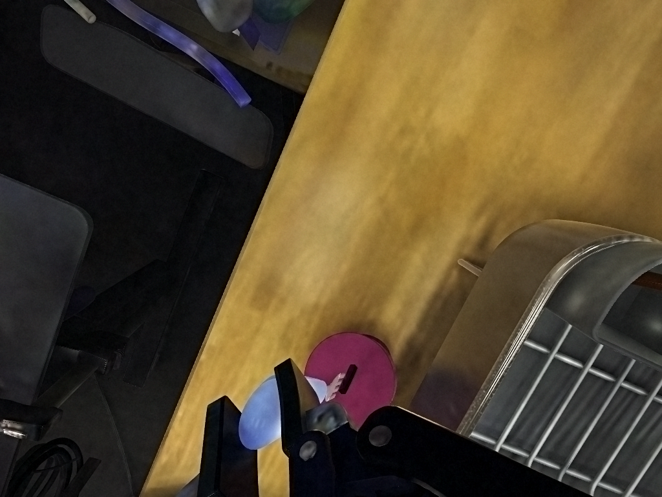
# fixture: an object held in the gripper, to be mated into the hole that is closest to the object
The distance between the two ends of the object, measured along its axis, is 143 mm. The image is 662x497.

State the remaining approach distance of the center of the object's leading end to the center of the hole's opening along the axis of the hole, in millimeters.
Unclear from nearly end-on: roughly 3 to 33 mm. A side view would settle it.

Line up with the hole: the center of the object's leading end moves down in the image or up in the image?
Up

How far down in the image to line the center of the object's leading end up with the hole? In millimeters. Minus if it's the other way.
-2.9

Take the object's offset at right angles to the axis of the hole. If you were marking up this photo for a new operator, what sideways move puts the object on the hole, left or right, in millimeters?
Right, 1.5 mm

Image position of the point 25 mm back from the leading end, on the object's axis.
[330, 388]

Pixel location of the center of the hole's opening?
[348, 379]

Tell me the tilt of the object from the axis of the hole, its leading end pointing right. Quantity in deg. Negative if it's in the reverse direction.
0

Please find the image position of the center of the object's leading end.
[338, 385]

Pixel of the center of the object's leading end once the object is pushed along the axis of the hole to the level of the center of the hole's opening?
[346, 383]

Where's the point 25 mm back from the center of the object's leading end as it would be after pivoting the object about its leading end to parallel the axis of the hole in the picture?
[331, 387]

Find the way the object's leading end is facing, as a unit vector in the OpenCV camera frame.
[0.22, 0.27, 0.94]

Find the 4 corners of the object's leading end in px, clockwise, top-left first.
[343, 372], [345, 373], [334, 398], [332, 396]

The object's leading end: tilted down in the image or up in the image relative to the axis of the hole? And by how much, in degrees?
Up, 1 degree

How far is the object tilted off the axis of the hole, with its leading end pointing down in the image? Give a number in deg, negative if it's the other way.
-1

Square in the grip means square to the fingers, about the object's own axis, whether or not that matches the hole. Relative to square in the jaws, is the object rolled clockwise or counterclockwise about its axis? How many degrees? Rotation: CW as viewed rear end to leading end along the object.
Counterclockwise, 33 degrees
